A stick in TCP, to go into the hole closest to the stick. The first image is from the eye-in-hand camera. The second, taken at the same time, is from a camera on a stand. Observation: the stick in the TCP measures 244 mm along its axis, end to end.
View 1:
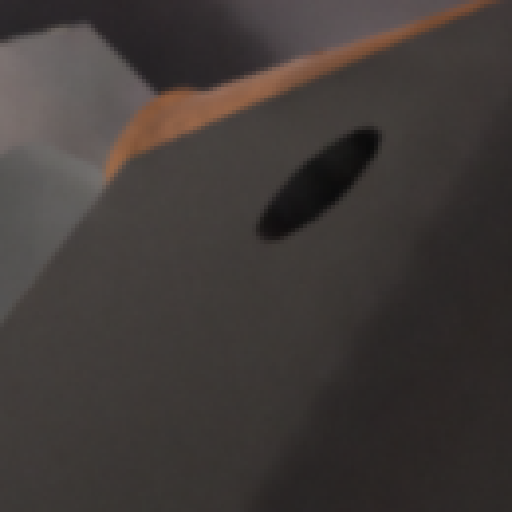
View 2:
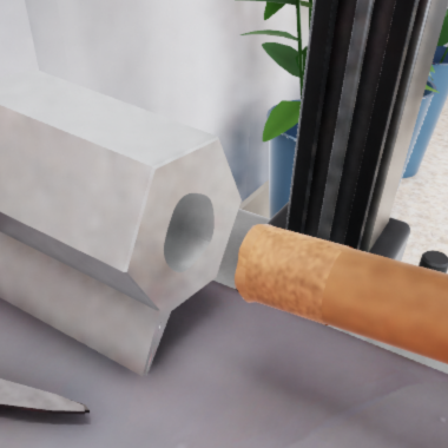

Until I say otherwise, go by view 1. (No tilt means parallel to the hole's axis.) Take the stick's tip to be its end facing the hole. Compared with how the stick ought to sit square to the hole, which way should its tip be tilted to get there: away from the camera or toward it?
Toward it
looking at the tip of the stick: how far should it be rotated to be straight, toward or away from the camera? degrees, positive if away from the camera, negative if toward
-6.9°
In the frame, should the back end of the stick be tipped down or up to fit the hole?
up
